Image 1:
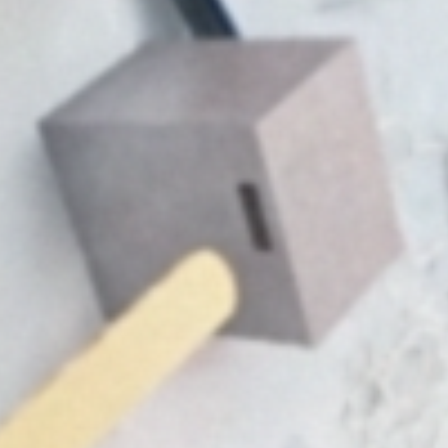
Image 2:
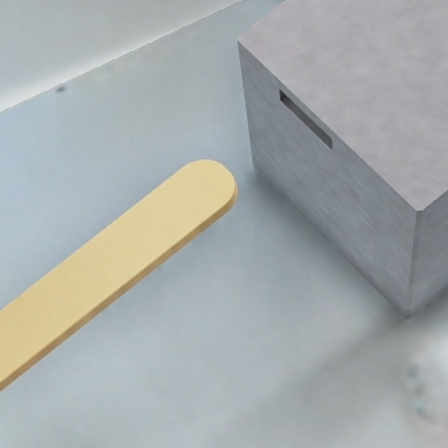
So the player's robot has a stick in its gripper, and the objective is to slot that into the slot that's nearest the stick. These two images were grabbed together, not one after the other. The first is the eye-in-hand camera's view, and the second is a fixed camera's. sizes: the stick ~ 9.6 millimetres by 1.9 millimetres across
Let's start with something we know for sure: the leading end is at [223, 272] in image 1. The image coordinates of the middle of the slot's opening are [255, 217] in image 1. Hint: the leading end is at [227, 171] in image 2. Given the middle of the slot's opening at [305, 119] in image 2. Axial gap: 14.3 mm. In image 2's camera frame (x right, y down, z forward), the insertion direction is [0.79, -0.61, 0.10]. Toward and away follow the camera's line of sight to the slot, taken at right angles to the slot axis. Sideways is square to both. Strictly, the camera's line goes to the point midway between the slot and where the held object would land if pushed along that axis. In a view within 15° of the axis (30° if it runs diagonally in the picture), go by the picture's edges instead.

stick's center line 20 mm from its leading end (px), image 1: [138, 351]
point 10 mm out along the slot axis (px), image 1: [218, 252]
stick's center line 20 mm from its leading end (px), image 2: [114, 260]
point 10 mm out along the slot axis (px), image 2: [251, 162]
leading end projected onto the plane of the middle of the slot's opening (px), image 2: [306, 109]
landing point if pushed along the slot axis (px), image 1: [275, 221]
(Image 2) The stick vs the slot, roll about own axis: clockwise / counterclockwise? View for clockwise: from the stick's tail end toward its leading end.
counterclockwise
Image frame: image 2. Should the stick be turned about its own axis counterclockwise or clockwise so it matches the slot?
clockwise
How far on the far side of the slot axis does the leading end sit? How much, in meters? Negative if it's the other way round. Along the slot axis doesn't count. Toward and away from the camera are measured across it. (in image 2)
-0.0033
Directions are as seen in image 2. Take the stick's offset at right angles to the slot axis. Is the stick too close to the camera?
Yes.
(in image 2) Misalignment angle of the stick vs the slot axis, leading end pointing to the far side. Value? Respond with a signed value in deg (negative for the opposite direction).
-1
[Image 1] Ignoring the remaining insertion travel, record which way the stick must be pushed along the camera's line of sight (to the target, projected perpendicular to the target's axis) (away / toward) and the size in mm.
Away, 2.4 mm
